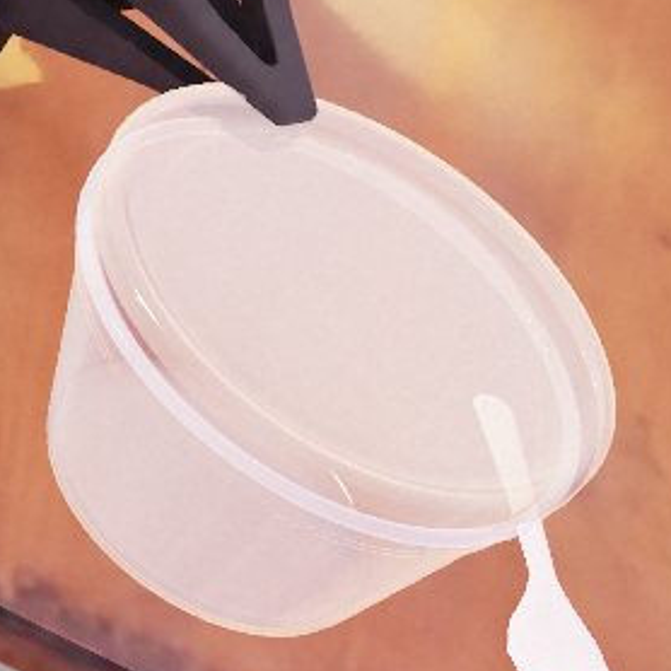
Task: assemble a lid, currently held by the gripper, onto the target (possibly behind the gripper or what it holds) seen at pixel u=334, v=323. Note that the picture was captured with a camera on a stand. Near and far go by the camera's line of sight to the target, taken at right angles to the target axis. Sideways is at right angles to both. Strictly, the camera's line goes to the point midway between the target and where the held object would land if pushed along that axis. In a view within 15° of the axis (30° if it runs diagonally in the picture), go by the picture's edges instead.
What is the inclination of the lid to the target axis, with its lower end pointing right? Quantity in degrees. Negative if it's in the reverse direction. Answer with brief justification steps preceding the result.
Lower end at (347, 313)
10 mm back along its center line: (367, 285)
If it were straight, that would be at (368, 285)
The difference has a component of 0.3 px left
At about 4.1 px/mm, that's 0.3 / 4.1 = 0.1 mm
Its upper end leans asin(0.1 / 10) = 1° that way, so its lower end points right
Answer: 1

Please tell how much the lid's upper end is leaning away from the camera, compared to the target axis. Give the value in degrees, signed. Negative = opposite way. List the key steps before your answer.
If it were straight, the lid would be seen about 56° from end-on
It's seen about 57° from end-on
Its upper end leans 57 - 56 = 1° away from the camera, so its lower end points toward the camera
Answer: 1

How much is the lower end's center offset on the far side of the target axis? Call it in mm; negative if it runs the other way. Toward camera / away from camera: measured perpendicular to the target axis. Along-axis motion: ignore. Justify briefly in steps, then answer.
Lower end at (347, 313), target at (334, 323)
Gap along the axis ≈ 3.3 mm
Pushed straight on, it lands at (341, 322)
Its miss has a component of 4.9 px away from the camera
Scale that way ≈ 2.27 px/mm
Offset = 4.9 / 2.27 = 2.2 mm
Answer: 2.2

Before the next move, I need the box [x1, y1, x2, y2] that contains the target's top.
[83, 115, 580, 537]

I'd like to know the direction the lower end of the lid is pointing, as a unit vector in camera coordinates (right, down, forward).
[-0.46, 0.67, 0.59]

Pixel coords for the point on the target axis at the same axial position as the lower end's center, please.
(341, 314)
